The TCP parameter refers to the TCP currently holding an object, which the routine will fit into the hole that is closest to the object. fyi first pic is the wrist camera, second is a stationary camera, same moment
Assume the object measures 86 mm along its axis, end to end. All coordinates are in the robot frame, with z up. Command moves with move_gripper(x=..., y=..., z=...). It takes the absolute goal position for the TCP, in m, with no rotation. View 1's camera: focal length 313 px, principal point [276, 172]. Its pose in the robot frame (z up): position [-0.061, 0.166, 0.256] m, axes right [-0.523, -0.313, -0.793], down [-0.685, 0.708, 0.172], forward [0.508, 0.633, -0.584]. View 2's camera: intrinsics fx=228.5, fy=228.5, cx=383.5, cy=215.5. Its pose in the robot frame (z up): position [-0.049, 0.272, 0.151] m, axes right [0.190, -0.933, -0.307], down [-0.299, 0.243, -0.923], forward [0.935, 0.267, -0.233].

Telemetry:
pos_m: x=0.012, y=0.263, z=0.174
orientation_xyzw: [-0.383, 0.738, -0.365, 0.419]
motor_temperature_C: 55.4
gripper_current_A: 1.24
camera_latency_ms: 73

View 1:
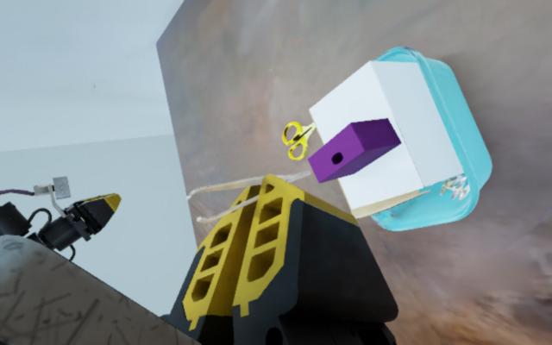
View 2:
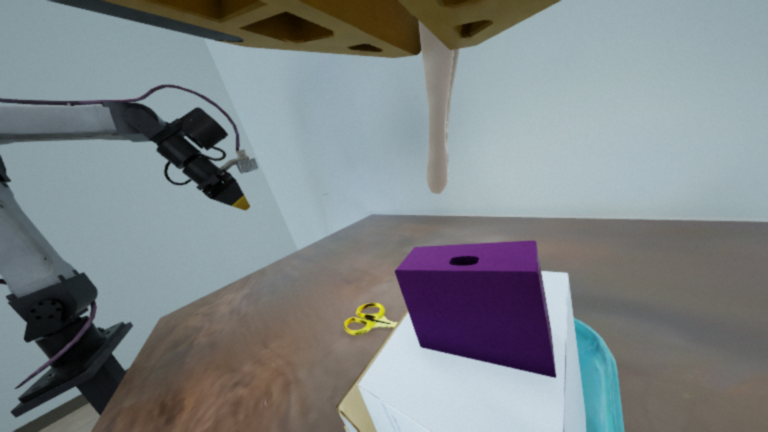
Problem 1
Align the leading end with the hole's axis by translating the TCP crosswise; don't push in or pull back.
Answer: move_gripper(x=0.016, y=0.260, z=0.174)
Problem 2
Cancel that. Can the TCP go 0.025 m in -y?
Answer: move_gripper(x=0.012, y=0.238, z=0.174)
